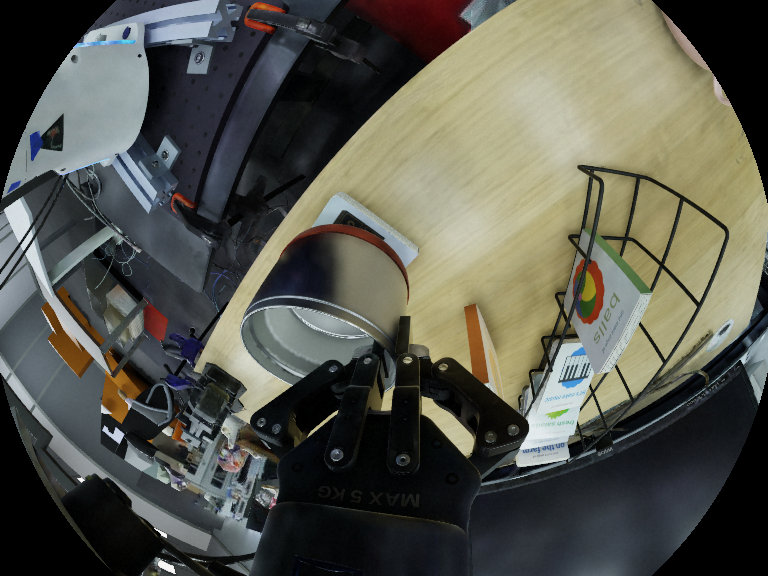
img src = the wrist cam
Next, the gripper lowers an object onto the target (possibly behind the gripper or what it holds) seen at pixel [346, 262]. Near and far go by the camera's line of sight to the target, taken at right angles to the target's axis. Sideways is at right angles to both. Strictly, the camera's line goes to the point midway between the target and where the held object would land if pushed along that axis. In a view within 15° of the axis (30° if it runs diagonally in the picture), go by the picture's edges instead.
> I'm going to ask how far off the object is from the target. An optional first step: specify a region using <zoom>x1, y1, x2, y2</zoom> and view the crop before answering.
<zoom>210, 120, 500, 410</zoom>
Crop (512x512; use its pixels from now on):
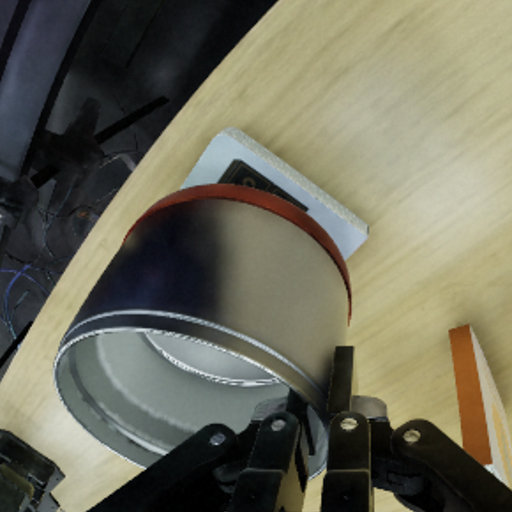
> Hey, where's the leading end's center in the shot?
(236, 281)
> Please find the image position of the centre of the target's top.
(240, 250)
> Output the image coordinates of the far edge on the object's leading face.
(206, 344)
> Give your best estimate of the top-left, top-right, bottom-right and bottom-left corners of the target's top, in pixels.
(219, 126), (369, 237), (259, 346), (133, 263)
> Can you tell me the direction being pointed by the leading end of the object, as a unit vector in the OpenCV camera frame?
[0.13, -0.68, 0.72]
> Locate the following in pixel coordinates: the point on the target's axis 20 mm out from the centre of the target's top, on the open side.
(230, 271)
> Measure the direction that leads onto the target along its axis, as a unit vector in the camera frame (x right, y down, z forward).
[0.14, -0.59, 0.80]
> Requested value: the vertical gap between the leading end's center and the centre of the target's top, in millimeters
19.5 mm
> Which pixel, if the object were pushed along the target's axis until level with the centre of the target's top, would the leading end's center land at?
(245, 260)
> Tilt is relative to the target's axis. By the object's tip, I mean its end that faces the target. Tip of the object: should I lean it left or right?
Right.
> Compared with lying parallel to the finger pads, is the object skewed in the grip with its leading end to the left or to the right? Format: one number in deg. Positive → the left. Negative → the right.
-2.5
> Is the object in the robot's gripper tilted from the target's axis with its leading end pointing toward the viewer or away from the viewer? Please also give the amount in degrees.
Toward, 5.8°
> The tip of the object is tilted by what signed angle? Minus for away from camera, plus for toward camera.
+5.8°
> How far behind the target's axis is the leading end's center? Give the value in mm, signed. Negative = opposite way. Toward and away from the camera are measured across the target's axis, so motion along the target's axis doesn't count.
+4.2
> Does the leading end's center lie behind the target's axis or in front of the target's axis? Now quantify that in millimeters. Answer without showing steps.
Behind, 4.2 mm
